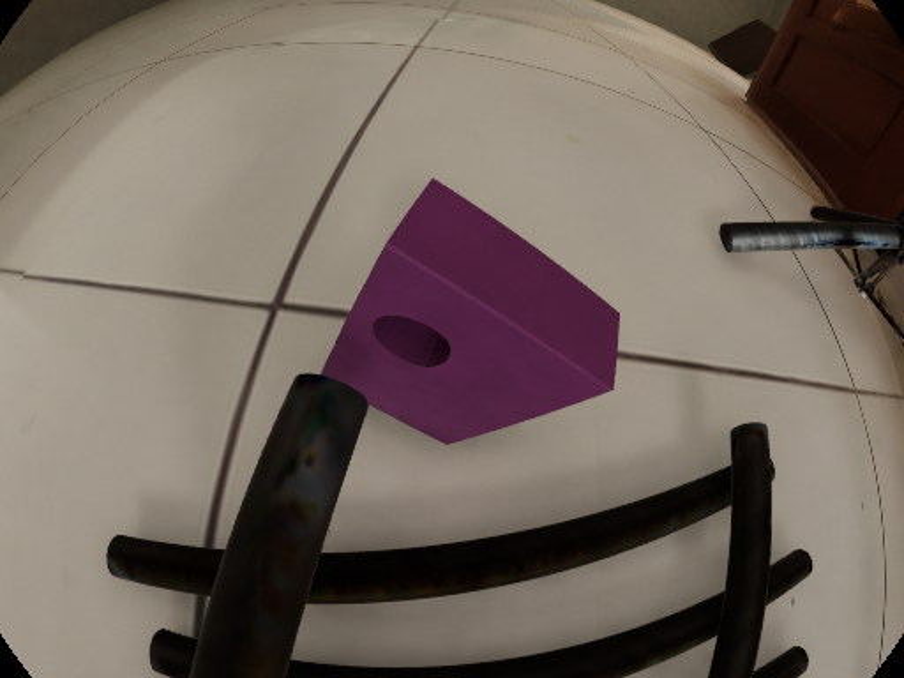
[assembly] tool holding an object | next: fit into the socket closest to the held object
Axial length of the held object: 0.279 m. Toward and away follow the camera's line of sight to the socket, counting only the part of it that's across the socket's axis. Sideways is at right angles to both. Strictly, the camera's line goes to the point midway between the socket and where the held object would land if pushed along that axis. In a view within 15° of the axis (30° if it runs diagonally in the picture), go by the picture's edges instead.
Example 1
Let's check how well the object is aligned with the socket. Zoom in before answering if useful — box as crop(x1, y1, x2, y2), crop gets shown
crop(170, 260, 580, 670)
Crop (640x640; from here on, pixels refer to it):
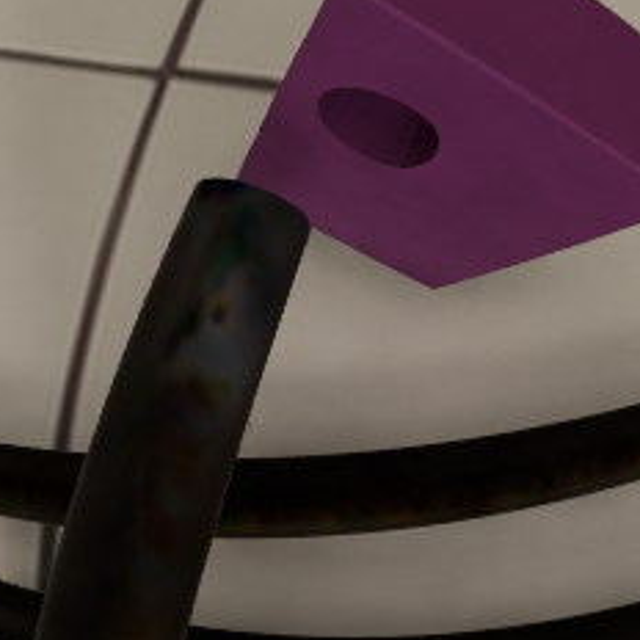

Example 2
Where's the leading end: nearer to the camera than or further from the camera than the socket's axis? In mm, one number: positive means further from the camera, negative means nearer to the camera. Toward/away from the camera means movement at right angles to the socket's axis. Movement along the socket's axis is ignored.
7

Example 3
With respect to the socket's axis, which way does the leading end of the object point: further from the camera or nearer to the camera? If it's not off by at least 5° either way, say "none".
Further

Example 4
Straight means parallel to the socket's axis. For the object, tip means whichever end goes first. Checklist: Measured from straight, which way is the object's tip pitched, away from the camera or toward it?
The tip is pitched 6° away from the camera.

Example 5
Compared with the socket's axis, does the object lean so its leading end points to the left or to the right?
Left

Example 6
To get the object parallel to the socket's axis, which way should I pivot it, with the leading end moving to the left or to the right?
Right

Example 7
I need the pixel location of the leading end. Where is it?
(254, 213)

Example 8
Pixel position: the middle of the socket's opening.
(379, 130)

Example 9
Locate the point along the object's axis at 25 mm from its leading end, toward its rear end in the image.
(190, 382)

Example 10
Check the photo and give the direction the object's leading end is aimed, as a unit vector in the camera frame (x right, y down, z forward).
[0.20, -0.77, 0.60]

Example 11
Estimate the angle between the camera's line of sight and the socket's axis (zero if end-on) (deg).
61°

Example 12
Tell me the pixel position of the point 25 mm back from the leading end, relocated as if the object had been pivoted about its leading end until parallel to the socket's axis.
(174, 375)

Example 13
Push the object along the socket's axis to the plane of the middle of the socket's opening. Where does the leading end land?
(305, 118)
